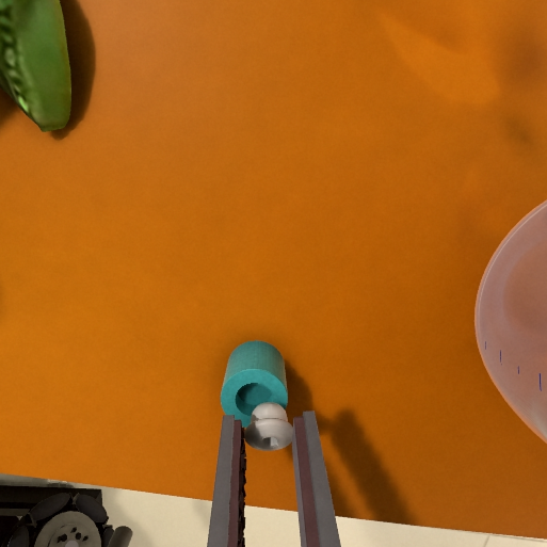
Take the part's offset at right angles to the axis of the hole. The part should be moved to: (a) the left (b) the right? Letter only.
a

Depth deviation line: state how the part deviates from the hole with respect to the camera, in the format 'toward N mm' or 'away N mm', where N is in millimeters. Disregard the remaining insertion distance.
away 3 mm

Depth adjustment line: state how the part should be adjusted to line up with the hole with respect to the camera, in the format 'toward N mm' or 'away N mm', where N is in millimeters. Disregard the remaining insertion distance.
toward 3 mm

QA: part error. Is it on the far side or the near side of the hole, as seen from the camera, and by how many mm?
Far side, 3 mm

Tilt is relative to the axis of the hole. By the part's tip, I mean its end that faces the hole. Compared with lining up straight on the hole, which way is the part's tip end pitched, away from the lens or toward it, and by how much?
Toward the lens, 21°

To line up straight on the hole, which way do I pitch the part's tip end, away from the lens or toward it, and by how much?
Away from the lens, 21°
